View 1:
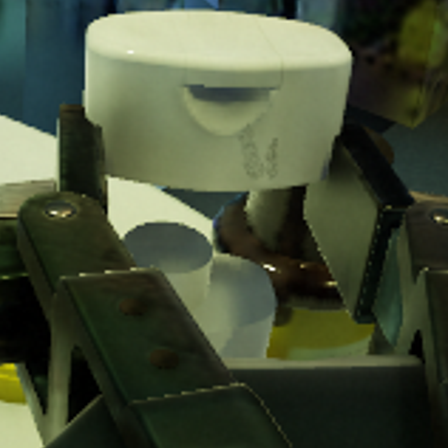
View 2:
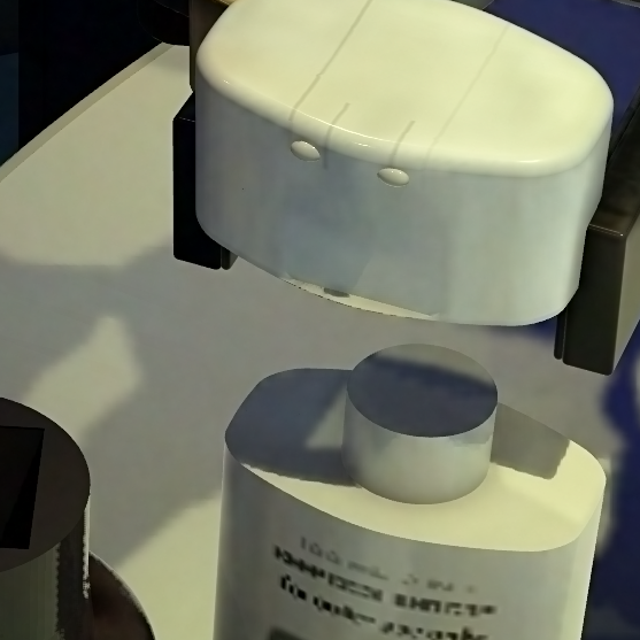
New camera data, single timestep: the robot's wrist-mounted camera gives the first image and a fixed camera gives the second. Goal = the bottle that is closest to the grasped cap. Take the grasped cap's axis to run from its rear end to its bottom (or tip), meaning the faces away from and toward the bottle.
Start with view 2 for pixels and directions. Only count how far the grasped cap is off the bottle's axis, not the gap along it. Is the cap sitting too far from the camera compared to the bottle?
Yes
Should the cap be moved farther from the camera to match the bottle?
No
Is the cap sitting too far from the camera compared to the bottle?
Yes
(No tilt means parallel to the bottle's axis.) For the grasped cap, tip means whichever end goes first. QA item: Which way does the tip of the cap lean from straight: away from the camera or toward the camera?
The tip leans 3.2° away from the camera.
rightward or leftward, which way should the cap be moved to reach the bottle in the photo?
rightward
